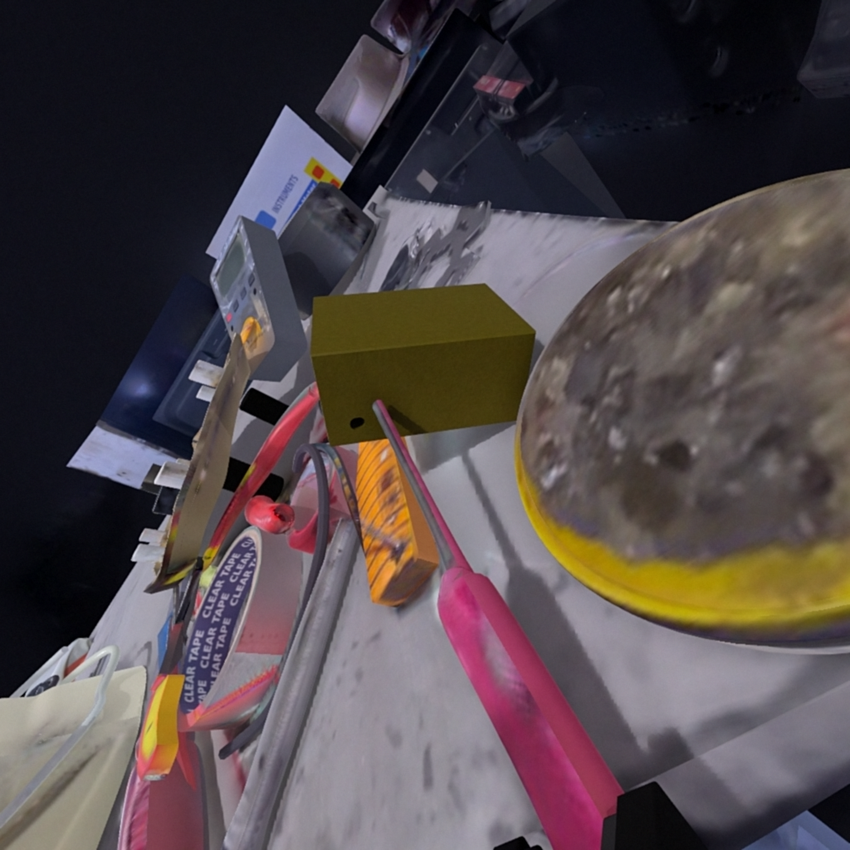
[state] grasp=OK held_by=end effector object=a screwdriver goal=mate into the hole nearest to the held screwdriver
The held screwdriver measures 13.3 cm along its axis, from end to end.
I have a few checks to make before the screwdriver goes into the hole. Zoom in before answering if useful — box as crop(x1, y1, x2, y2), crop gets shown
crop(300, 370, 420, 490)
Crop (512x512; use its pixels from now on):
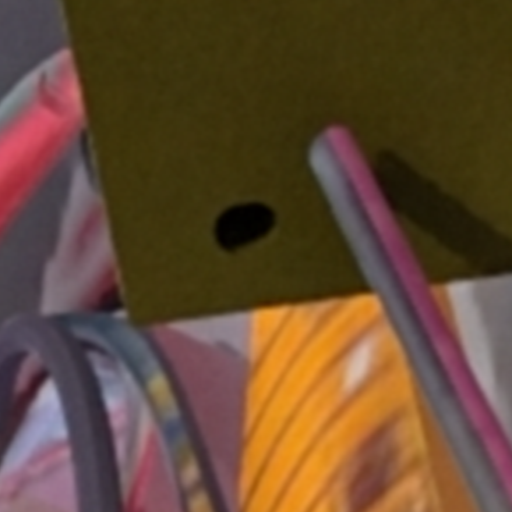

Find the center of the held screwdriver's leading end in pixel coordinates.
(329, 146)

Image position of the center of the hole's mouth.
(246, 228)

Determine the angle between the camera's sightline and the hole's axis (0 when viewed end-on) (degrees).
36.3°

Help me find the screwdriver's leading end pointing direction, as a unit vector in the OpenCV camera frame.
[-0.43, -0.69, 0.57]

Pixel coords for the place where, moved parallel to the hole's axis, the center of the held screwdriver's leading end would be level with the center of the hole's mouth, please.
(327, 133)

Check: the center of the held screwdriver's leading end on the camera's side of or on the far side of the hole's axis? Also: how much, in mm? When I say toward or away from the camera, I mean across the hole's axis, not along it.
Camera's side, 7.5 mm

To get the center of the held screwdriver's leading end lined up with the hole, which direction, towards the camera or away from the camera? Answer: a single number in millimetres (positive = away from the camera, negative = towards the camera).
+7.5

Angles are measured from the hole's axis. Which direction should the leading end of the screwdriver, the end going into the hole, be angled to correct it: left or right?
right

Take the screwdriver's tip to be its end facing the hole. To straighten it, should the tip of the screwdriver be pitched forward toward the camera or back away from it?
The tip should be pitched back away from the camera.

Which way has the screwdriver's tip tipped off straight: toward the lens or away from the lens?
Toward the lens, by 12.8°.

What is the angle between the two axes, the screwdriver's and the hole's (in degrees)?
18.8°
